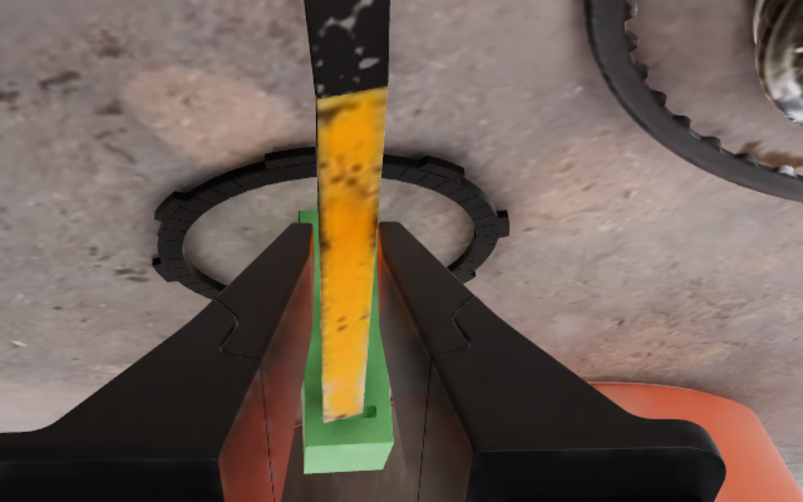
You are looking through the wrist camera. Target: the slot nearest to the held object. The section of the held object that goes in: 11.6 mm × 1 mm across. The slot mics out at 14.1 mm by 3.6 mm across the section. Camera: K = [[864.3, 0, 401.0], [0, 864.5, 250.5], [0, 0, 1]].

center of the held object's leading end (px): (342, 416)
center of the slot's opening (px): (352, 412)
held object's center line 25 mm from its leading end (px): (343, 382)
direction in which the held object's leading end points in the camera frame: [-0.06, 0.52, 0.85]
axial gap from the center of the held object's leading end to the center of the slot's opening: 6.0 mm
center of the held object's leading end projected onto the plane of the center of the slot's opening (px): (341, 422)
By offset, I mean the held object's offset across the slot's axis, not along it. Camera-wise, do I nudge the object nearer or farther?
farther
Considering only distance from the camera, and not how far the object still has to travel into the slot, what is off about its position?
It is too close to the camera
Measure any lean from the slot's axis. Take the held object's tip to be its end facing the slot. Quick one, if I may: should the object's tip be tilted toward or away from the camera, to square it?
Away
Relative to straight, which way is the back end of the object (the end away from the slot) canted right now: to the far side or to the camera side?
Far side
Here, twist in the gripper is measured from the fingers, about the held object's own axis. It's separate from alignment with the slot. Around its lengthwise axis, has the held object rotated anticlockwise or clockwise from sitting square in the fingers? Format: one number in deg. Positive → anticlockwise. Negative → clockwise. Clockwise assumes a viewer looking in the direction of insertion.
15
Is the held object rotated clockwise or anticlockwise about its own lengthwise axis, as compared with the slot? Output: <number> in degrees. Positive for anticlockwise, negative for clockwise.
12
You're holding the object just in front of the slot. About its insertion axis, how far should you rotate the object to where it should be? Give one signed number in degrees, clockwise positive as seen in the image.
+12°
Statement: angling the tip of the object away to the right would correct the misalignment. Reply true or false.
false
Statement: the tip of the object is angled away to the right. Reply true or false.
true
